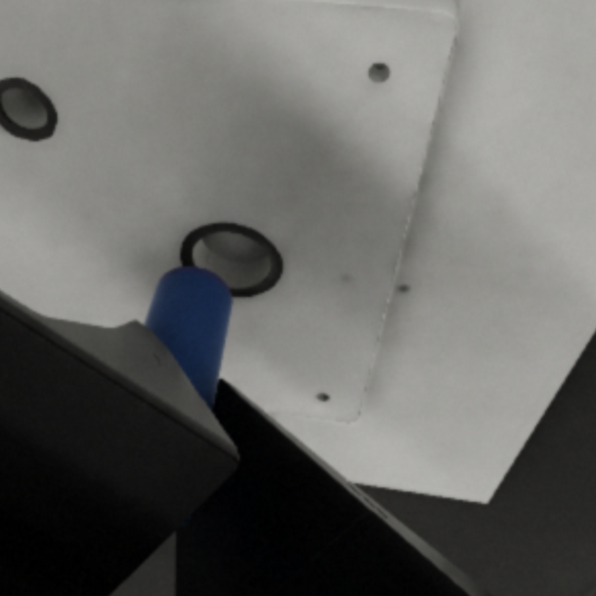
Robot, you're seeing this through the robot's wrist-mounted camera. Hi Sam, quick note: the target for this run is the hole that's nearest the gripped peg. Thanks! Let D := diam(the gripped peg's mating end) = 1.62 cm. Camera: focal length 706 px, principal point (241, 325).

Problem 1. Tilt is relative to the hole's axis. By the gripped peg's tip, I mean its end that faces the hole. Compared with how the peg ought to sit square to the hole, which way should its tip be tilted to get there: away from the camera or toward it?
Toward it

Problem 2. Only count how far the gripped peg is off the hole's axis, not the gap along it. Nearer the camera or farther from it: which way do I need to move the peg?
Nearer the camera.

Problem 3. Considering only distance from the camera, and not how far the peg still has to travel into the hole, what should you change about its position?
Move it closer to the camera

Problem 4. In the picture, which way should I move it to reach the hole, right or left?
right

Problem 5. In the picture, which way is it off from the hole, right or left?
left
